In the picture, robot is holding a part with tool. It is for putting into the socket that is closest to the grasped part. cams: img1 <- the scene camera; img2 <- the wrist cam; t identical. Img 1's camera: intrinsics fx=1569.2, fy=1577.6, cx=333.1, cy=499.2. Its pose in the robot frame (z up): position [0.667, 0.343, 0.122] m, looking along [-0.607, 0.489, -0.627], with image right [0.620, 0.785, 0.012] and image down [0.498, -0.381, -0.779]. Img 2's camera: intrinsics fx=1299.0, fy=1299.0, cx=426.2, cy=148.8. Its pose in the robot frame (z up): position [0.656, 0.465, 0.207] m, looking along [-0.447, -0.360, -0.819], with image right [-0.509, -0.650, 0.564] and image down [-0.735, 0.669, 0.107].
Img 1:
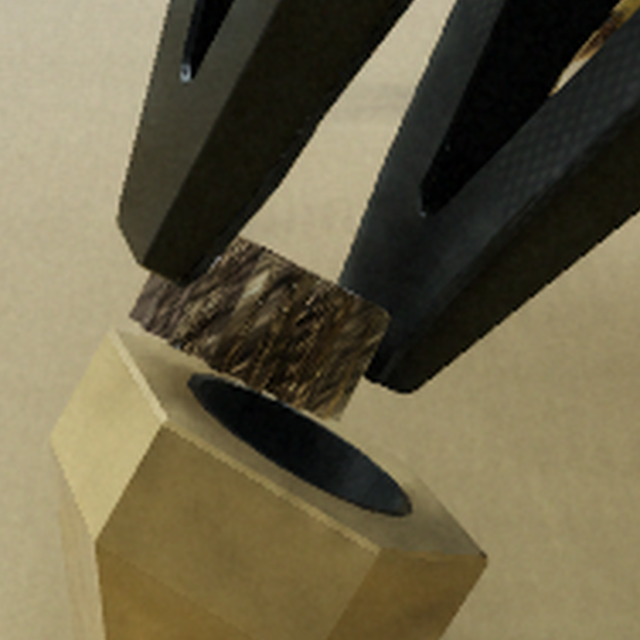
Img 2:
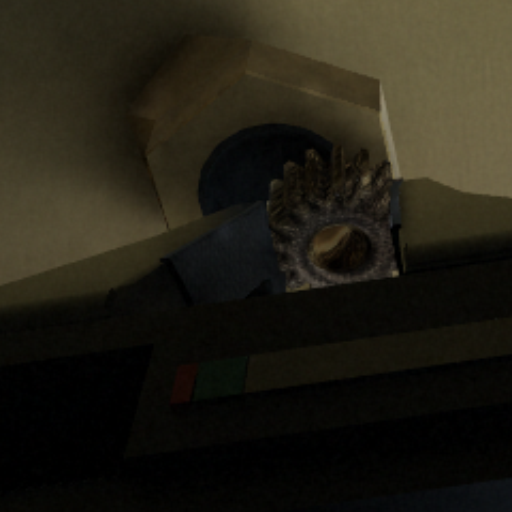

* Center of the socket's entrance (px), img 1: (301,443)
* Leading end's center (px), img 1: (234,368)
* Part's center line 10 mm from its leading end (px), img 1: (284,267)
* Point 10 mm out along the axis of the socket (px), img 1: (356,350)
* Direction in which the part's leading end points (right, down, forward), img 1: [-0.45, 0.88, 0.13]
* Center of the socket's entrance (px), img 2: (277,194)
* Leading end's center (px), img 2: (338,203)
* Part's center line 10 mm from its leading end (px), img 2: (338,245)
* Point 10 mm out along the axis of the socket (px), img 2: (273,228)
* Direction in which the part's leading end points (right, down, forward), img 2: [-0.07, -0.56, 0.83]
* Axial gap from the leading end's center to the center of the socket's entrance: 3 mm
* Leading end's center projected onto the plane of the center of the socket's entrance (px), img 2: (338,192)
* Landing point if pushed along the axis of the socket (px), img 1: (215,400)

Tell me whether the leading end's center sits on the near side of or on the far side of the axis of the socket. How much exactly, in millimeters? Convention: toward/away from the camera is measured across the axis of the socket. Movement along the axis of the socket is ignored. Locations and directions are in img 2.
1 mm to the near side

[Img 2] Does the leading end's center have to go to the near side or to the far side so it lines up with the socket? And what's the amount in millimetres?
1 mm to the far side

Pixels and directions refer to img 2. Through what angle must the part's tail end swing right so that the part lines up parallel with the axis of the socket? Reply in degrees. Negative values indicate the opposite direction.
-2

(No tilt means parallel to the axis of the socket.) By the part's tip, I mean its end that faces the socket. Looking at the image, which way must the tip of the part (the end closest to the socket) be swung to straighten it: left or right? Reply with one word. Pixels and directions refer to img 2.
right

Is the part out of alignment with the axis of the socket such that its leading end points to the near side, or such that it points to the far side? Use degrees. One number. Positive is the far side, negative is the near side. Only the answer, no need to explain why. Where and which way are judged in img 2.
-7
